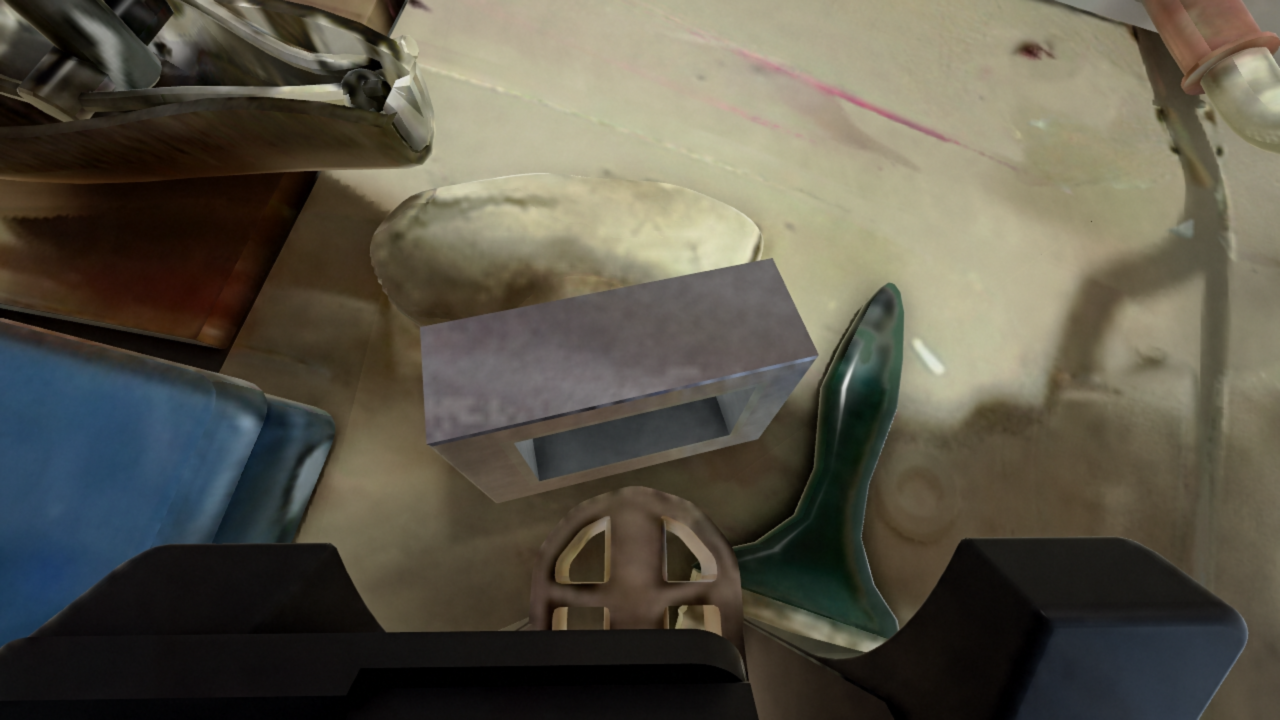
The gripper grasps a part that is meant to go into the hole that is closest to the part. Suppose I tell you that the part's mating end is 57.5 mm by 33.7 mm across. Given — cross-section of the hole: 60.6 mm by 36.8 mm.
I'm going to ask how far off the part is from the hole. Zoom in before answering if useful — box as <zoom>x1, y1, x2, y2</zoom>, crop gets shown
<zoom>430, 270, 840, 680</zoom>
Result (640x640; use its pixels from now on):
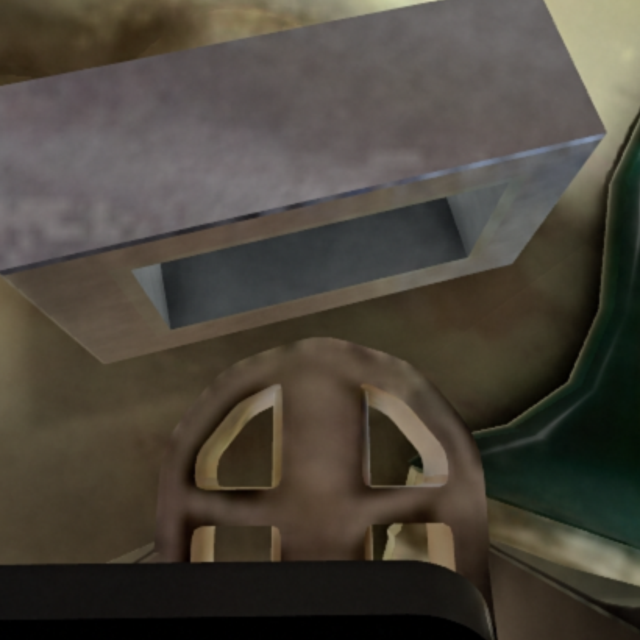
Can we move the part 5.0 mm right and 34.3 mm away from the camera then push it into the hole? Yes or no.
No. That move goes the wrong way. Swing the part's rear end 14° right and 3° toward the camera, pivoting on its leading end. Move the part 5.0 mm right and 34.3 mm toward the camera. Then guide it straight in.
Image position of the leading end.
(320, 351)
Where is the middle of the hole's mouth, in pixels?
(324, 262)
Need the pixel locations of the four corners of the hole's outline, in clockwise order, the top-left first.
(130, 270), (509, 182), (467, 257), (170, 329)
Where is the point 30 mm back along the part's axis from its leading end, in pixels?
(321, 508)
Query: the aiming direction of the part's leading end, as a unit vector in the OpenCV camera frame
[-0.01, -0.91, 0.41]
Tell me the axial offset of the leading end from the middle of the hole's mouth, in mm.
7.5 mm
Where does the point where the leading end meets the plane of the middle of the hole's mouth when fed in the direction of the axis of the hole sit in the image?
(311, 316)
